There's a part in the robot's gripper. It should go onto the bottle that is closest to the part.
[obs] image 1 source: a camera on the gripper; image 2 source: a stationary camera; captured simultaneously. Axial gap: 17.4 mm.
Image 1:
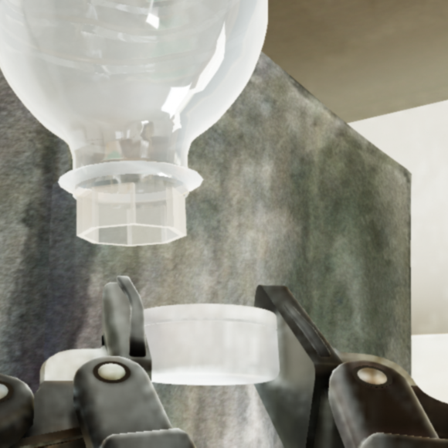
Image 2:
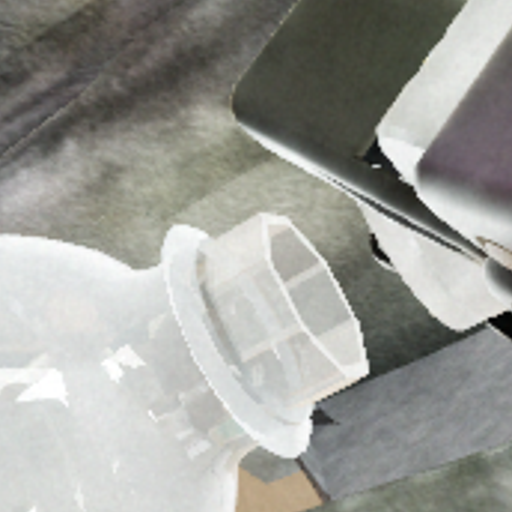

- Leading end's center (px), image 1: [202, 316]
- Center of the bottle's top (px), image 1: [131, 235]
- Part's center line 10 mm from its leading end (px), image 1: [204, 367]
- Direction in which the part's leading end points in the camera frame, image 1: [0.02, -0.93, 0.37]
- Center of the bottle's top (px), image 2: [314, 291]
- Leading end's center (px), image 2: [395, 205]
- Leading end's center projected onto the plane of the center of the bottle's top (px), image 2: [265, 280]
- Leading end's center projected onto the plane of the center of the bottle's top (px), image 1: [199, 231]

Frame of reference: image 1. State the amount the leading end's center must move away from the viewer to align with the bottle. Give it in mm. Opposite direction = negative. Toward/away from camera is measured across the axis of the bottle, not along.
3

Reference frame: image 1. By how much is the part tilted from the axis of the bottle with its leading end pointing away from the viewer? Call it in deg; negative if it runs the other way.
3.2

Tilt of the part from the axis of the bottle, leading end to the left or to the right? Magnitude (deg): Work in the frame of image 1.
0.7° right

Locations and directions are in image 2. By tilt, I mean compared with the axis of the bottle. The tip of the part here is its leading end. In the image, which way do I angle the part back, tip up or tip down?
Tip down

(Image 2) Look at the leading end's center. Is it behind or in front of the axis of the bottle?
In front
